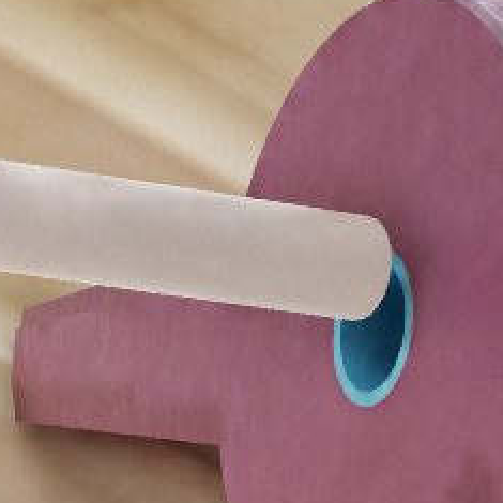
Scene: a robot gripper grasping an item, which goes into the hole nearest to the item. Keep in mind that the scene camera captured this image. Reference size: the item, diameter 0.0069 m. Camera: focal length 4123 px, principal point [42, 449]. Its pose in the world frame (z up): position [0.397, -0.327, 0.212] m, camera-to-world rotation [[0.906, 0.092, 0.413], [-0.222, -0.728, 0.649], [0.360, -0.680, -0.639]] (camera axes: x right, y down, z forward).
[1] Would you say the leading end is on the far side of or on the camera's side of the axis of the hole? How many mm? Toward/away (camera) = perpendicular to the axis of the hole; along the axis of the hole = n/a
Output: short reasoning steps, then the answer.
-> Leading end at [366, 269], hole at [372, 326]
Gap along the axis ≈ 2.9 mm
Pushed straight in, it lands at [403, 273]
Its miss has a component of 24.7 px towards the camera
Scale that way ≈ 7.2 px/mm
Offset = 24.7 / 7.2 = 3.4 mm
Final answer: 3.4 mm to the camera's side
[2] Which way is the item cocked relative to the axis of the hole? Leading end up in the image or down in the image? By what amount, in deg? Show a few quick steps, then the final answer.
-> Leading end at [366, 269]
20 mm back along its center line: [101, 230]
If it were straight, that would be at [96, 234]
The difference has a component of 5.2 px up in the image
At about 15.51 px/mm, that's 5.2 / 15.51 = 0.3 mm
Its tail end leans asin(0.3 / 20) = 1° that way, so its leading end points down in the image
Final answer: 1° down
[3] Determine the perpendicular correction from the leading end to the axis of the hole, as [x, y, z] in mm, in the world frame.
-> [0.0, 0.0, -5.1]
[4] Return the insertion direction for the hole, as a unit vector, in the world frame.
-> [1.00, 0.00, 0.00]
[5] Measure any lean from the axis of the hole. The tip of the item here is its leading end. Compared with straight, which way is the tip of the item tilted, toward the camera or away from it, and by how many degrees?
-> Away from the camera, 2°
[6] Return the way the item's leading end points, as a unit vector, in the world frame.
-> [1.00, 0.01, -0.03]
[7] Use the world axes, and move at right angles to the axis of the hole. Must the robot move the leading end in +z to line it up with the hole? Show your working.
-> Move down in the image ≈ 3.8 mm, along [0.00, -0.66, -0.75]
Move away from the camera ≈ 3.4 mm, along [0.00, 0.75, -0.66]
z: 3.8 × -0.75 + 3.4 × -0.66 = -5.1 mm
Final answer: No
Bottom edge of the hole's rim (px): [363, 392]
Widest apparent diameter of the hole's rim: 133 px
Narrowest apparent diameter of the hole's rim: 64 px
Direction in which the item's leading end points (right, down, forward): [0.89, 0.11, 0.44]
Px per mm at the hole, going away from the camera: 7.1
